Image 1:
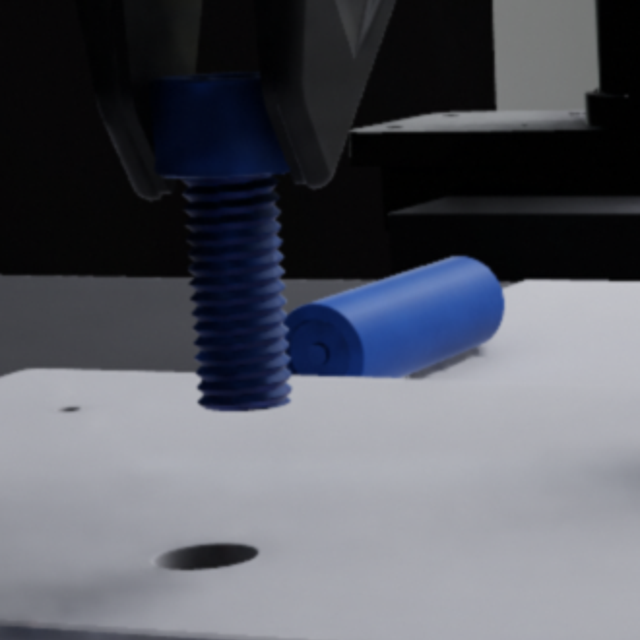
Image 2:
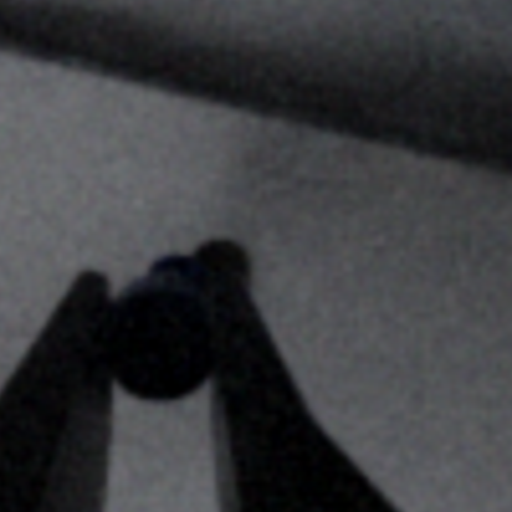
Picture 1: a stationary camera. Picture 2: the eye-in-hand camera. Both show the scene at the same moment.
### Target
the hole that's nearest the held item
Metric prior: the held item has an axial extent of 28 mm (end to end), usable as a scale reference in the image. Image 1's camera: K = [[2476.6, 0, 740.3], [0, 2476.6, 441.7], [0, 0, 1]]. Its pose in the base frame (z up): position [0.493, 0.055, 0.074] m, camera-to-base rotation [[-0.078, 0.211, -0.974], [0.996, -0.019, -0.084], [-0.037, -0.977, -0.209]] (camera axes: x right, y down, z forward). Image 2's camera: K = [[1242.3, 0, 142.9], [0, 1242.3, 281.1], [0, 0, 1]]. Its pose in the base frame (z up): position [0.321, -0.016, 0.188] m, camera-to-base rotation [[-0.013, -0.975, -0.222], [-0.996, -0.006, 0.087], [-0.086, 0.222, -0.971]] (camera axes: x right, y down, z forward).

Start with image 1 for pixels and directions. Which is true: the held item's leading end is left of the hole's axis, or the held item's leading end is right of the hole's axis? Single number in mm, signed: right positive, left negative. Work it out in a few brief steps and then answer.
Leading end at (245, 403), hole at (205, 555)
Gap along the axis ≈ 14.0 mm
Pushed straight in, it lands at (258, 558)
Its miss has a component of 52.2 px right
Scale that way ≈ 11.53 px/mm
Offset = 52.2 / 11.53 = 4.5 mm
Answer: +4.5

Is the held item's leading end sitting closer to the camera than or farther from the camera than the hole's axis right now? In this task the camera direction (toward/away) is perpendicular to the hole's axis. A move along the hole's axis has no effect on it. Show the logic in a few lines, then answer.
Image 1: leading end at (245, 403), hole at (205, 555)
Image 2: leading end at (176, 283), hole at (219, 271)
Let g be the gap along the axis, d the offset away from image 1's camera, and s the offset to the right in image 1
s ≈ 4.5 mm
In image 1 it looks 12.8 mm out along the axis: 0.97 g + 0.24 d = 12.8
In image 2 it looks 2.2 mm out along the axis: 0.22 g + 0.89 d + 0.39 s = 2.2
Solving: g = 13.9 mm, d = -2.9 mm
Answer: closer

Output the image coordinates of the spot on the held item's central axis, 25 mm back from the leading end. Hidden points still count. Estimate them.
(225, 114)

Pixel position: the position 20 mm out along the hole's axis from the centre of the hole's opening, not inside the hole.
(186, 333)

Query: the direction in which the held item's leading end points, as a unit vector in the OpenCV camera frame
[0.03, 0.98, 0.20]

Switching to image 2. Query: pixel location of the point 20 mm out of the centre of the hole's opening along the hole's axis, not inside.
(215, 306)

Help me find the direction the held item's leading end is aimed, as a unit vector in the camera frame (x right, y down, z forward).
[0.09, -0.23, 0.97]

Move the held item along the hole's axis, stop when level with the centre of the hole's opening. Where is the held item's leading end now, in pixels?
(182, 261)

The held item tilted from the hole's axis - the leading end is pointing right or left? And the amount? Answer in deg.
0°
